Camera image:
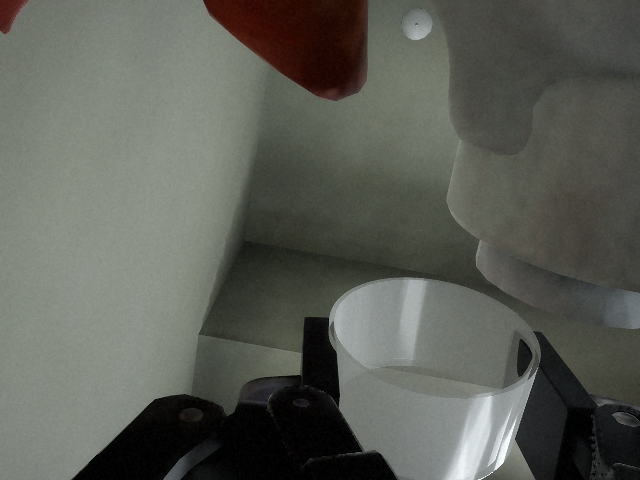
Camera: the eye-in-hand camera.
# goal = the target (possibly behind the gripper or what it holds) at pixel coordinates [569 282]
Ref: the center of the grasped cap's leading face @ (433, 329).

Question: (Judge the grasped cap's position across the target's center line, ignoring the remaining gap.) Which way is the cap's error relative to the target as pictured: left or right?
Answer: Left
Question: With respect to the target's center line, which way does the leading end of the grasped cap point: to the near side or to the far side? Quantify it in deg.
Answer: near side, 7°
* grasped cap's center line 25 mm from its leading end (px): (417, 418)
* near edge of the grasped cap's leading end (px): (408, 390)
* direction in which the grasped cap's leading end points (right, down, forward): [0.08, -0.89, -0.45]
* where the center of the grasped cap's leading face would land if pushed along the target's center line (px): (449, 263)
